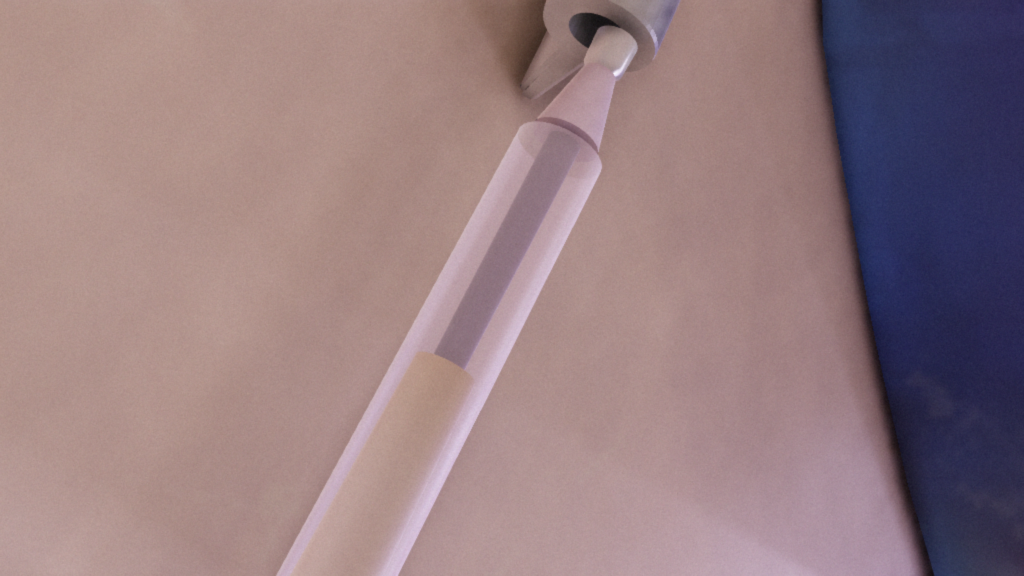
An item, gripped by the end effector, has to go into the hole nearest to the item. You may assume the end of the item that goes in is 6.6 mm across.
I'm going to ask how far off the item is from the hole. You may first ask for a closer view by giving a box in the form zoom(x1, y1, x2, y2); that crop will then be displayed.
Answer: zoom(450, 0, 760, 310)
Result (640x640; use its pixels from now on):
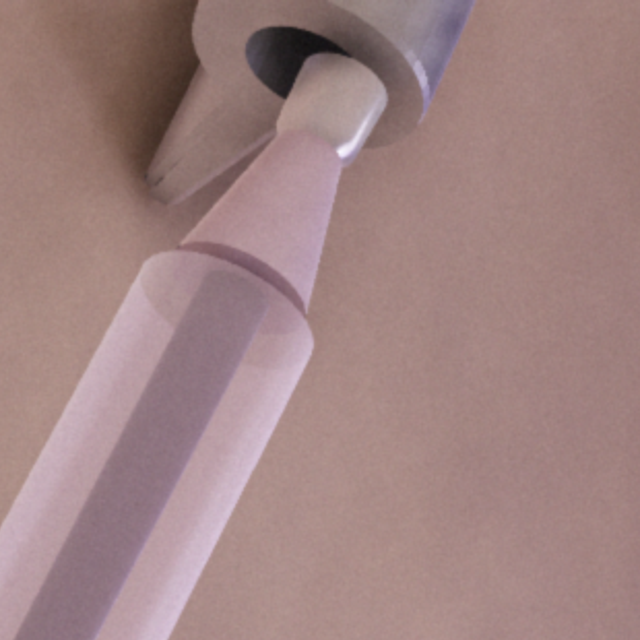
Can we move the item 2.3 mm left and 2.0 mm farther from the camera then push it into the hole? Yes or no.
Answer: No. Swing the item's rear end 2 degrees right, pivoting on its leading end. Then make that move, and guide it straight in.
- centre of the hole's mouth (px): [306, 70]
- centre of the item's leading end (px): [344, 85]
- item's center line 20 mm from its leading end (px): [195, 370]
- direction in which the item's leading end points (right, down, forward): [0.43, -0.83, 0.35]
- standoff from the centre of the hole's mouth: 1.1 mm
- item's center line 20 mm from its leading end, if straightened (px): [207, 380]
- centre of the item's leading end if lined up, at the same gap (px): [299, 85]
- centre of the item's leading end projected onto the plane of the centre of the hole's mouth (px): [351, 69]
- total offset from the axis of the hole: 3.0 mm
